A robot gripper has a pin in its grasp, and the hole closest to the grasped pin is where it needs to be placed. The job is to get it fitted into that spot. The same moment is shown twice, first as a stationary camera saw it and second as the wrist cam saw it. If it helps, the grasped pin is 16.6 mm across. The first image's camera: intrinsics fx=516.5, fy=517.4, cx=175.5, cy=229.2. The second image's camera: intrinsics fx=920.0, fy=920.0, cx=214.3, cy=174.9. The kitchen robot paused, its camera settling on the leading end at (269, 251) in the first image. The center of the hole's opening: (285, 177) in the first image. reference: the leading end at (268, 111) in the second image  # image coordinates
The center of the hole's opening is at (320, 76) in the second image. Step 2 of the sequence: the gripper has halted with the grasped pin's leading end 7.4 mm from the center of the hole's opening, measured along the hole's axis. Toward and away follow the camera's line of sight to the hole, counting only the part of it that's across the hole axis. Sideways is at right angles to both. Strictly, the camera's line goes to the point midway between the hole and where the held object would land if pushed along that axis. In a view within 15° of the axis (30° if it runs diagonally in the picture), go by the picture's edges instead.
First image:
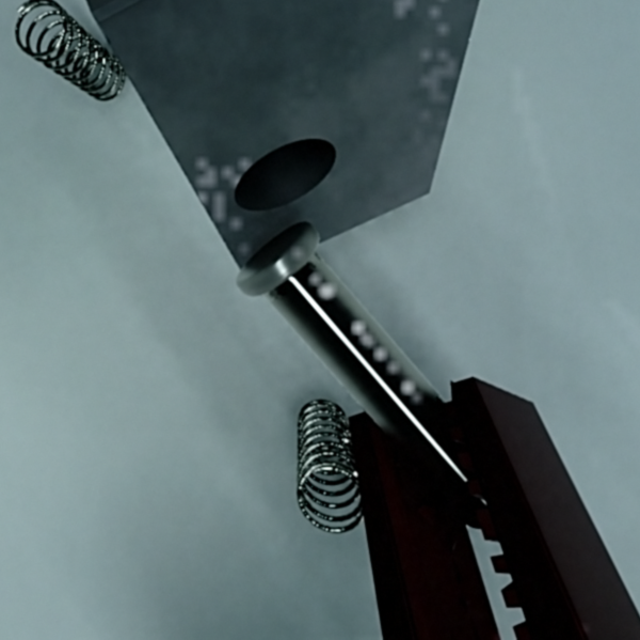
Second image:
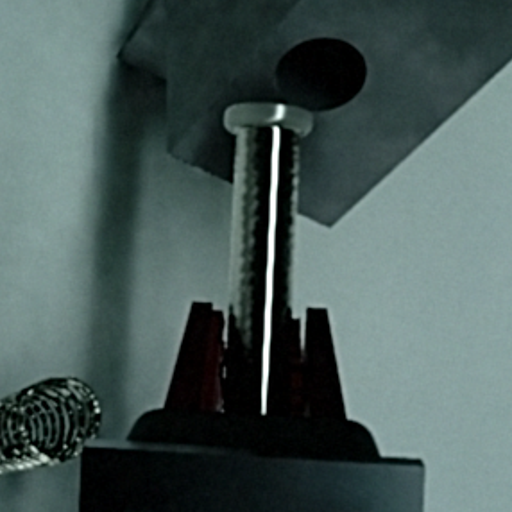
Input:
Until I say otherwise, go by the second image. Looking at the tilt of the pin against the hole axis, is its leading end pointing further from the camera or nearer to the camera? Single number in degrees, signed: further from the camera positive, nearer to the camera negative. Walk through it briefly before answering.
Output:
If it were straight, the pin would be seen about 40° from end-on
It's seen about 77° from end-on
Its rear end leans 77 - 40 = 37° further from the camera, so its leading end points nearer to the camera
Final answer: -37

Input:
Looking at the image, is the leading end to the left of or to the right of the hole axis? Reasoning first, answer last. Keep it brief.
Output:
Leading end at (268, 111), hole at (320, 76)
Gap along the axis ≈ 7.4 mm
Pushed straight in, it lands at (265, 87)
Its miss has a component of 55.4 px to the left
Scale that way ≈ 5.16 px/mm
Offset = 55.4 / 5.16 = 10.7 mm
Final answer: Left

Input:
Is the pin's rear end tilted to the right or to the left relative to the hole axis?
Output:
Left

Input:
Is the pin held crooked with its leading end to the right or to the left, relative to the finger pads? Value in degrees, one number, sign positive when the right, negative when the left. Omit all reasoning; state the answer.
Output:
0
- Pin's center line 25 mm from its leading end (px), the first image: (362, 357)
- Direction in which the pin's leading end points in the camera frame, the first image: [-0.66, -0.75, -0.05]
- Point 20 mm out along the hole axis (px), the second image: (333, 145)
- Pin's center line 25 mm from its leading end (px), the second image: (263, 243)
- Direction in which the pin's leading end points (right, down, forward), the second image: [0.05, -0.99, 0.16]
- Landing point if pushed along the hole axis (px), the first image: (252, 217)

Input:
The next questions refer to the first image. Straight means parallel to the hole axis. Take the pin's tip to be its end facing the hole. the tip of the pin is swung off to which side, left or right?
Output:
left

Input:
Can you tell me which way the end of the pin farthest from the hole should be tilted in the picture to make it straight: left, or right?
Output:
Left
